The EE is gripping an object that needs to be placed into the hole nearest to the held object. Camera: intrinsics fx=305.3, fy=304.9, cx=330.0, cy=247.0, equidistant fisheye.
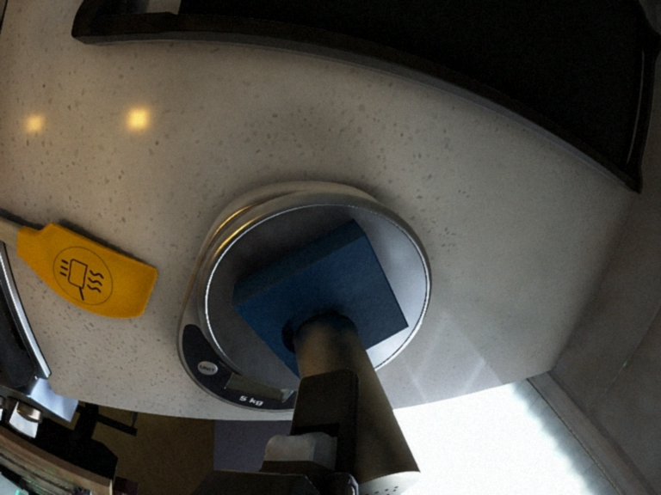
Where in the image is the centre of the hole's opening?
(314, 333)
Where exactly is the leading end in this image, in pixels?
(325, 338)
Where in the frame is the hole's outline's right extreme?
(346, 324)
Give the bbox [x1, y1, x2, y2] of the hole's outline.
[281, 307, 346, 356]
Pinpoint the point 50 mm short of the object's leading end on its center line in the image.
(351, 420)
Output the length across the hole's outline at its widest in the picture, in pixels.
66 px
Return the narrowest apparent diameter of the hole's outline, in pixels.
49 px
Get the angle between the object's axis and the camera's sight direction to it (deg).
43°
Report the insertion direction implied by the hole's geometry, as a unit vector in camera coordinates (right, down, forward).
[-0.21, -0.42, 0.88]
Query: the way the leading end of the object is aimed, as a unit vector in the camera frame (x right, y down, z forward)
[-0.21, -0.41, 0.89]
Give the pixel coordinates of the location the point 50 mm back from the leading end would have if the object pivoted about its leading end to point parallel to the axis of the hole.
(351, 421)
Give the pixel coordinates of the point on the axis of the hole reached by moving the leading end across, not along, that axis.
(317, 344)
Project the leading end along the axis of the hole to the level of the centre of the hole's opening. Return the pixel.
(322, 327)
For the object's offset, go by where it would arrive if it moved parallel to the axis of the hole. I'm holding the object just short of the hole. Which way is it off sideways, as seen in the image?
Right.
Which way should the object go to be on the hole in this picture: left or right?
left
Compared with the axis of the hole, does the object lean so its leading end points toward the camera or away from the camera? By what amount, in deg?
away, 1°
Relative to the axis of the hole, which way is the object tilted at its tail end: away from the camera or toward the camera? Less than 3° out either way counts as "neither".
neither
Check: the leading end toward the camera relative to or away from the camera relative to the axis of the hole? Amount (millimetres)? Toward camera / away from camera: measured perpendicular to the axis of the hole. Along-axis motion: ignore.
toward, 2.8 mm
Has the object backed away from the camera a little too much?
No
